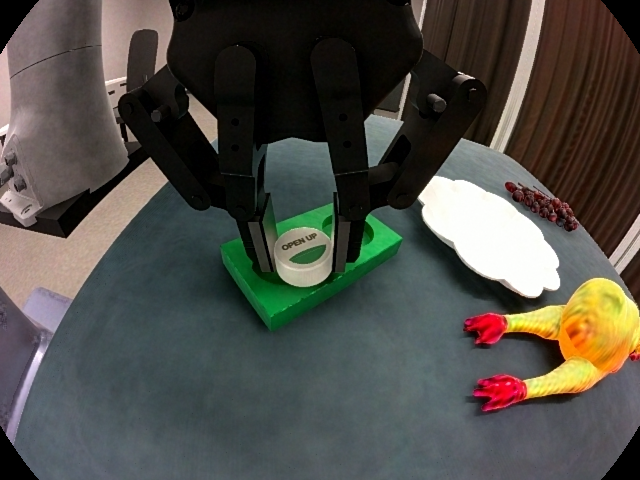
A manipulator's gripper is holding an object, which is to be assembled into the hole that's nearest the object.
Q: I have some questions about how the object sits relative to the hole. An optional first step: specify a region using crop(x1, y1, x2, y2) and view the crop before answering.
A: crop(230, 200, 400, 370)
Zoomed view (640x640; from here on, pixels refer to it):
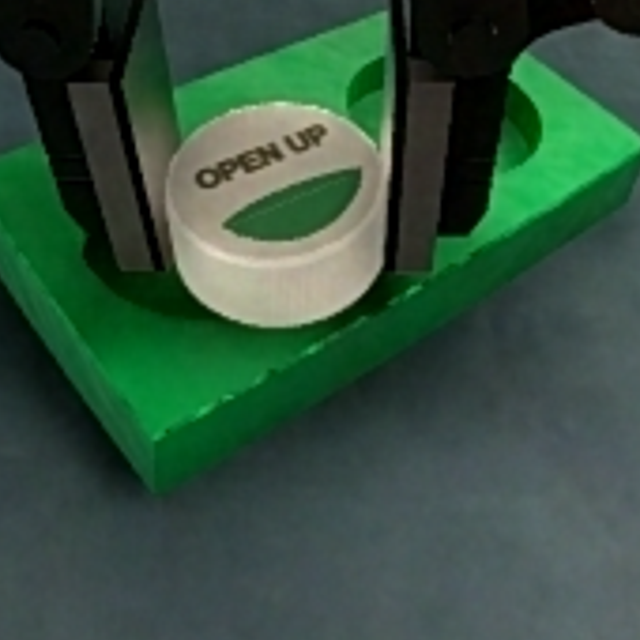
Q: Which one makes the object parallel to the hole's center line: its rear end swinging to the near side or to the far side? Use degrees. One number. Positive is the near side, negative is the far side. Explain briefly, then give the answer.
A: If it were straight, the object would be seen about 43° from end-on
It's seen about 40° from end-on
Its rear end leans 43 - 40 = 3° to the near side, so its lower end points to the far side
Answer: -3
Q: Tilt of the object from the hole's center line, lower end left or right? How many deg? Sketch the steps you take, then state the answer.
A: Lower end at (280, 239)
10 mm back along its center line: (276, 194)
If it were straight, that would be at (286, 191)
The difference has a component of 10.0 px left
At about 7.09 px/mm, that's 10.0 / 7.09 = 1.4 mm
Its rear end leans asin(1.4 / 10) = 8° that way, so its lower end points right
Answer: right, 8 degrees
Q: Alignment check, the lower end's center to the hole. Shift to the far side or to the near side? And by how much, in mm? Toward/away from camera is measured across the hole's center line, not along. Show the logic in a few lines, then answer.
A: Lower end at (280, 239), hole at (197, 224)
Gap along the axis ≈ 2.8 mm
Pushed straight in, it lands at (278, 252)
Its miss has a component of 21.4 px to the near side
Scale that way ≈ 4.8 px/mm
Offset = 21.4 / 4.8 = 4.5 mm
Answer: far side, 4.5 mm
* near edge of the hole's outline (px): (186, 318)
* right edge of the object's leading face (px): (386, 238)
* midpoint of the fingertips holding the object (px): (276, 194)
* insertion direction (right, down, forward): [-0.13, 0.75, 0.65]
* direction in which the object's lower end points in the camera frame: [0.01, 0.70, 0.71]
